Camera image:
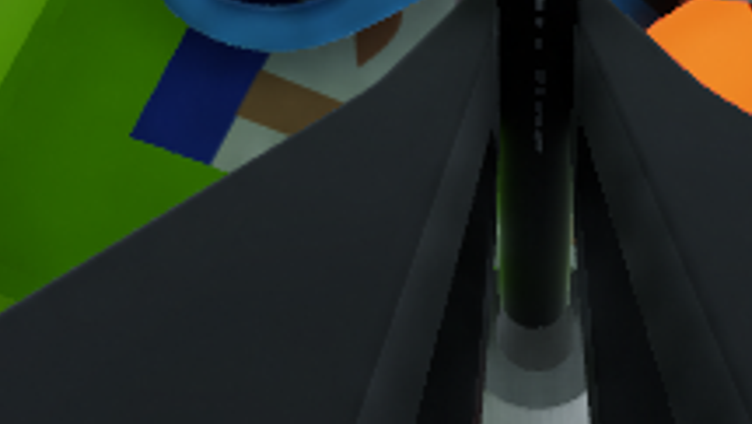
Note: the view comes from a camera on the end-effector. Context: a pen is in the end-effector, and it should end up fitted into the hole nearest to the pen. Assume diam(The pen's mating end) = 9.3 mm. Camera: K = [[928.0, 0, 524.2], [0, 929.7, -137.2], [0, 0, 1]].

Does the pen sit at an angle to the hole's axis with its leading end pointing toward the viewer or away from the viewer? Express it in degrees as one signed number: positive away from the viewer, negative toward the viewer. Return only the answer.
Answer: -4
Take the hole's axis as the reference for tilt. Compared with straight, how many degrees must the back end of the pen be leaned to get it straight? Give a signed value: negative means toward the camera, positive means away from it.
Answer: -4°
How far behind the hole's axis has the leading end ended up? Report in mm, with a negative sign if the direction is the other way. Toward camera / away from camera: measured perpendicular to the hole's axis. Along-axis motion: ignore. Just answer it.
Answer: +2.0
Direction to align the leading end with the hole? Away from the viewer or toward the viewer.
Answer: toward
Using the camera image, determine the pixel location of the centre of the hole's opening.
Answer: [536, 328]
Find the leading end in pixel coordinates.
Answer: [534, 299]
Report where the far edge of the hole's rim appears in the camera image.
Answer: [538, 288]
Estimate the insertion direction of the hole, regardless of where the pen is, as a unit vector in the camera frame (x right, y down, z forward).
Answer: [-0.02, 0.80, 0.60]
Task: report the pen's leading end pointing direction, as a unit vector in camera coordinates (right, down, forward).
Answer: [0.00, 0.84, 0.54]
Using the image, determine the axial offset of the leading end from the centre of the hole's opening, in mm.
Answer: 3.9 mm
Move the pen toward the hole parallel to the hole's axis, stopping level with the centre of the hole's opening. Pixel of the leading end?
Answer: [533, 313]
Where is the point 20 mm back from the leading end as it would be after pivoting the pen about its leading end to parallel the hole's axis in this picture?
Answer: [538, 214]
